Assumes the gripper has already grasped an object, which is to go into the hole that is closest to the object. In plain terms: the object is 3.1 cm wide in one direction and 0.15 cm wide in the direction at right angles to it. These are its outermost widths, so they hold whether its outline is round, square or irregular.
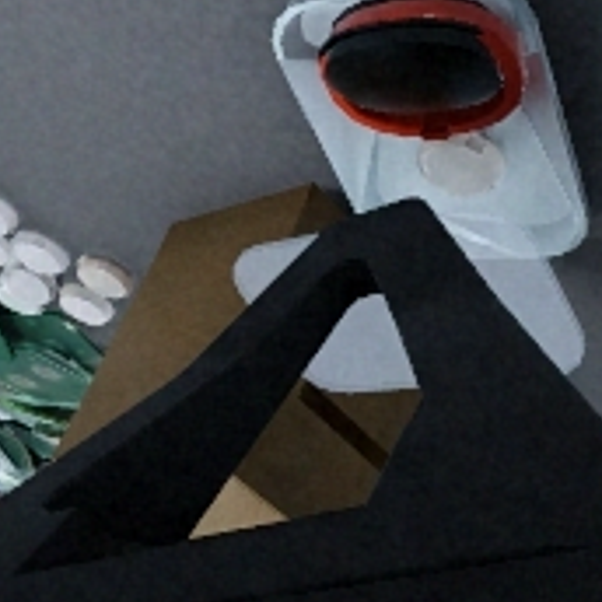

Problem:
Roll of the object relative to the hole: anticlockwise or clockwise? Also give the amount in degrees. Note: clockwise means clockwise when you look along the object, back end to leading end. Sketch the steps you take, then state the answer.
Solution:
Across its leading end, its midline runs from (227, 269) to (307, 380)
Matched to the hole, that would run from (224, 277) to (310, 372)
So it's rolled about 7° clockwise
Final answer: Clockwise, 7 deg

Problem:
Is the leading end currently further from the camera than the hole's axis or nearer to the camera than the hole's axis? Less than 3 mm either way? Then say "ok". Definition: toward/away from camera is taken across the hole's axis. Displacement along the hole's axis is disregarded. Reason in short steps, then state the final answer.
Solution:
Leading end at (269, 327), hole at (360, 441)
Gap along the axis ≈ 1.1 mm
Pushed straight in, it lands at (264, 327)
Its miss has a component of 83.8 px nearer to the camera
Scale that way ≈ 4.06 px/mm
Offset = 83.8 / 4.06 = 20.6 mm
Final answer: Nearer

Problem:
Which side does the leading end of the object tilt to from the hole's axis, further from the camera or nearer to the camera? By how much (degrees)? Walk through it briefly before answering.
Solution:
If it were straight, the object would be seen about 46° from end-on
It's seen about 53° from end-on
Its back end leans 53 - 46 = 7° further from the camera, so its leading end points nearer to the camera
Final answer: Nearer, 7 deg

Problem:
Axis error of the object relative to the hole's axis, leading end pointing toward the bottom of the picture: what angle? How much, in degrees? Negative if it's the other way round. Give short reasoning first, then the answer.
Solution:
Leading end at (269, 327)
30 mm back along its center line: (440, 304)
If it were straight, that would be at (426, 301)
The difference has a component of 3.3 px toward the bottom of the picture
At about 7.27 px/mm, that's 3.3 / 7.27 = 0.5 mm
Its back end leans asin(0.5 / 30) = 1° that way, so its leading end points toward the top of the picture
Final answer: -1

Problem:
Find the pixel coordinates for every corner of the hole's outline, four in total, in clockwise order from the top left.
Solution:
(305, 377), (417, 480), (411, 500), (297, 397)

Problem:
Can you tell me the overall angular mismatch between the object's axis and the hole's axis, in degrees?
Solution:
7 deg
